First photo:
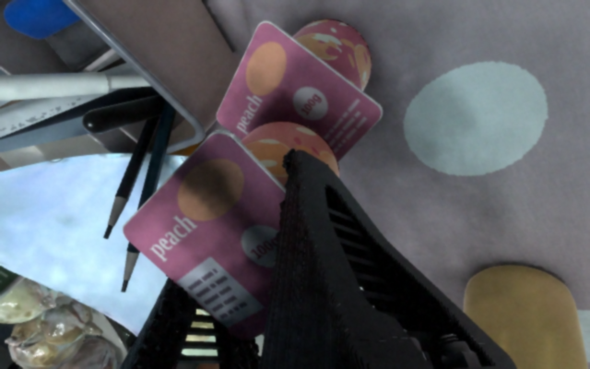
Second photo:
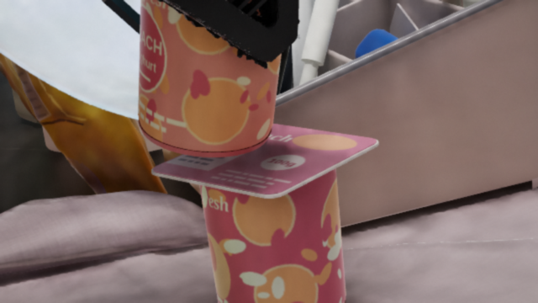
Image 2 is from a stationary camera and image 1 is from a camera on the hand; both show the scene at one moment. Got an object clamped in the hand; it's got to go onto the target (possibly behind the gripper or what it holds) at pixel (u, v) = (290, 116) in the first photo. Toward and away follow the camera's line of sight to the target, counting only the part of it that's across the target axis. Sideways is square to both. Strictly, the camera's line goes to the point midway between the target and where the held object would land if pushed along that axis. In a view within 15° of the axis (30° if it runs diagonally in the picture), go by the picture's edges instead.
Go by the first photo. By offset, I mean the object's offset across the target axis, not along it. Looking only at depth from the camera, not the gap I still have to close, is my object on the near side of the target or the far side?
It's on the far side.
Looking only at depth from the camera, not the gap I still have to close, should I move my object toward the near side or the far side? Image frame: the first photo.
Toward the near side.
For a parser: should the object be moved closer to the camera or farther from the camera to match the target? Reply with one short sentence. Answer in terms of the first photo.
It should be moved closer to the camera.
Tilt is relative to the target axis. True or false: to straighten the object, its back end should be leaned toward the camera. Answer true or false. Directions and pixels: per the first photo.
false
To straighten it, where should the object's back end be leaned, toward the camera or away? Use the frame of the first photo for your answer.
It should be leaned away from the camera.
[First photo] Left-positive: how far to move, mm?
13.1 mm
